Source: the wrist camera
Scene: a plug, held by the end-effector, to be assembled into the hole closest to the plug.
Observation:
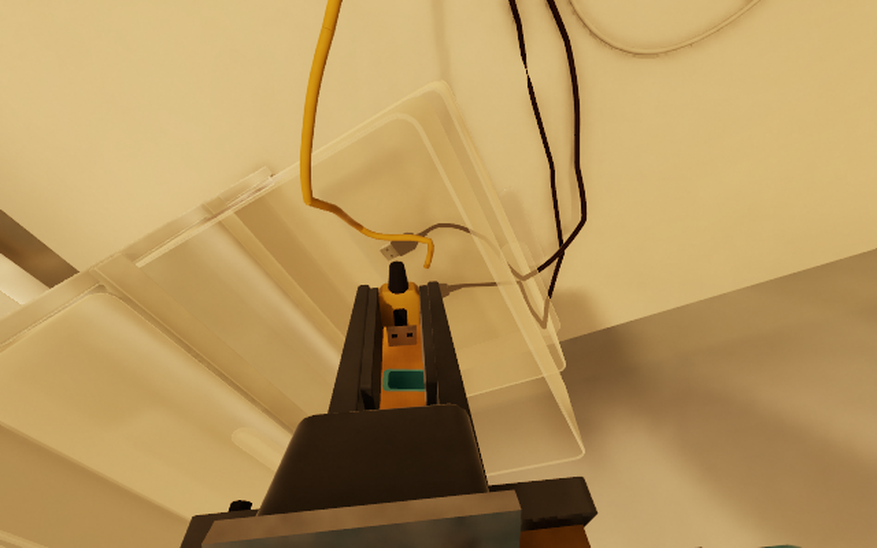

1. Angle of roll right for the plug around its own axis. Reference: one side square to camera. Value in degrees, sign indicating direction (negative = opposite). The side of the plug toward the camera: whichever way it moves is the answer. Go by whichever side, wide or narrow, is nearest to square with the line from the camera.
-2.1
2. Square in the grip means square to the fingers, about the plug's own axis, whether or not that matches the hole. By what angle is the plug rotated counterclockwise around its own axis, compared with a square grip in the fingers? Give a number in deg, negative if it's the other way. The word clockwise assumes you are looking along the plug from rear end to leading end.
0.8
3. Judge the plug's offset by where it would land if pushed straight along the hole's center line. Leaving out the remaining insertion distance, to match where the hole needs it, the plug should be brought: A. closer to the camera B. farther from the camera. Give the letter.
A
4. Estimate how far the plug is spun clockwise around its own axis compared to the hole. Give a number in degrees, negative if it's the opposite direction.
-1.5
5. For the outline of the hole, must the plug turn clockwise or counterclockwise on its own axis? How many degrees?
clockwise, 1.5 degrees
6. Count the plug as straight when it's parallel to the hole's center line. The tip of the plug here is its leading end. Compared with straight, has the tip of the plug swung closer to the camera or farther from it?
farther
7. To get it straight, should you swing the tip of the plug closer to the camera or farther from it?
closer
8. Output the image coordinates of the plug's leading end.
(402, 341)
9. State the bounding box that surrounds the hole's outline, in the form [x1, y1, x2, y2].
[387, 371, 430, 389]
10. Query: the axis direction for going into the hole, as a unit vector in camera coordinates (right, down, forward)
[-0.12, 0.82, 0.55]
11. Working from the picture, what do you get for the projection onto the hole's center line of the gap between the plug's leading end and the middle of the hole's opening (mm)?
16 mm
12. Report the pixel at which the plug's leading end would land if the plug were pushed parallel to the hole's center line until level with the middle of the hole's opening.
(400, 367)
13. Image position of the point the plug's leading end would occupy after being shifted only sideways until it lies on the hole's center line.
(411, 353)
